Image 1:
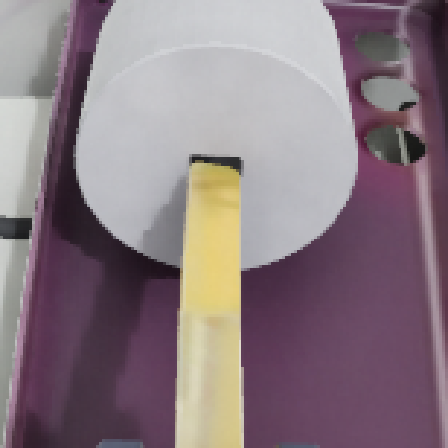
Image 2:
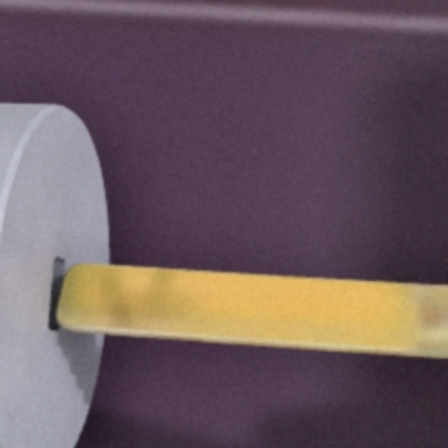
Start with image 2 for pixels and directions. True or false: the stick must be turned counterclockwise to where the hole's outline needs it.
True
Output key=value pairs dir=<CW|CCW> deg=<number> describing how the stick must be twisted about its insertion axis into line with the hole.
dir=CCW deg=6
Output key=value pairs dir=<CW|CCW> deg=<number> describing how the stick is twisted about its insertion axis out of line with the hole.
dir=CW deg=6
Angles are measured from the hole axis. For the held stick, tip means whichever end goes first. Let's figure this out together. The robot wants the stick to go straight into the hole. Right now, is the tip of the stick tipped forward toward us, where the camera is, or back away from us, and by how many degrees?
Back away from us, 7 degrees.
